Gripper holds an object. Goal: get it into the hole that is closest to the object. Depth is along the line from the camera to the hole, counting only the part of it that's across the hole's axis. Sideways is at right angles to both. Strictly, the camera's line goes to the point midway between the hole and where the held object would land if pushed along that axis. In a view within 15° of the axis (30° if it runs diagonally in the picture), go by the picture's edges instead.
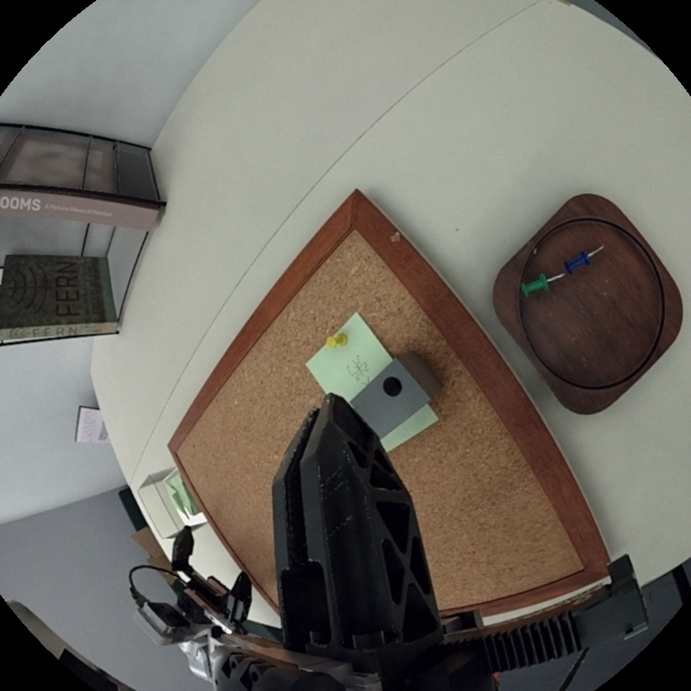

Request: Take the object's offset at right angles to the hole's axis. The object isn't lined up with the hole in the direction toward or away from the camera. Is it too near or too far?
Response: Too far
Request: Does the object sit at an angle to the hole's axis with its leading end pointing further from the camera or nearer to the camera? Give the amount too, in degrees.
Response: Hard to tell from this view: probably between 24° nearer and 7° further. I'd look again from closer, or from another side.
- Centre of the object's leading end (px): (359, 406)
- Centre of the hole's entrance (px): (392, 386)
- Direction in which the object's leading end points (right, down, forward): [0.52, -0.12, 0.84]
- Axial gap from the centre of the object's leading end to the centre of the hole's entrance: 0.029 m
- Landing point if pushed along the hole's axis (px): (388, 389)
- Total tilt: 1°
